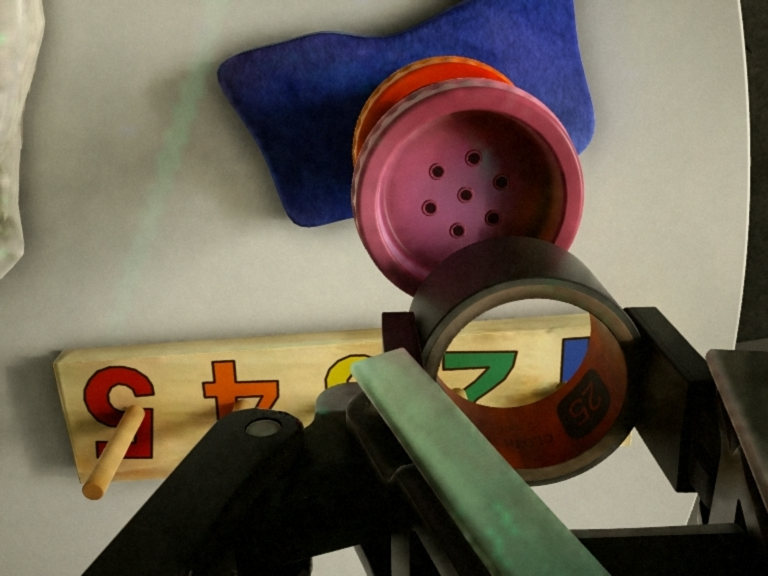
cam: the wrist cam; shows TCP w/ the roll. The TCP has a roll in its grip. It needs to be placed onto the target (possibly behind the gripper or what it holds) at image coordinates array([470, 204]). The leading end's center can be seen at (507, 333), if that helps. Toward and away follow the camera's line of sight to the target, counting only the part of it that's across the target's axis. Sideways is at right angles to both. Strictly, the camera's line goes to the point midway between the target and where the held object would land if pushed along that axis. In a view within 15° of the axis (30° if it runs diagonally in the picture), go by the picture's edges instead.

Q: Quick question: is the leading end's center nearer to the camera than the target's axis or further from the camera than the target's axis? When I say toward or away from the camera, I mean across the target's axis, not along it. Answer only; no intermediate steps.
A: further
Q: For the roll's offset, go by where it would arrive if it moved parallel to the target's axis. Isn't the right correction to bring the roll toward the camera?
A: Yes
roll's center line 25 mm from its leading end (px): (531, 385)
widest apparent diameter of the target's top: 234 px
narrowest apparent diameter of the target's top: 219 px
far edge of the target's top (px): (514, 301)
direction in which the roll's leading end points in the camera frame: [-0.04, -0.35, 0.94]
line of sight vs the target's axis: 17°
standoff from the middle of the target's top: 2.6 mm
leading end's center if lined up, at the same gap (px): (472, 208)
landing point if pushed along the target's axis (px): (505, 328)
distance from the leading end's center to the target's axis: 30.6 mm
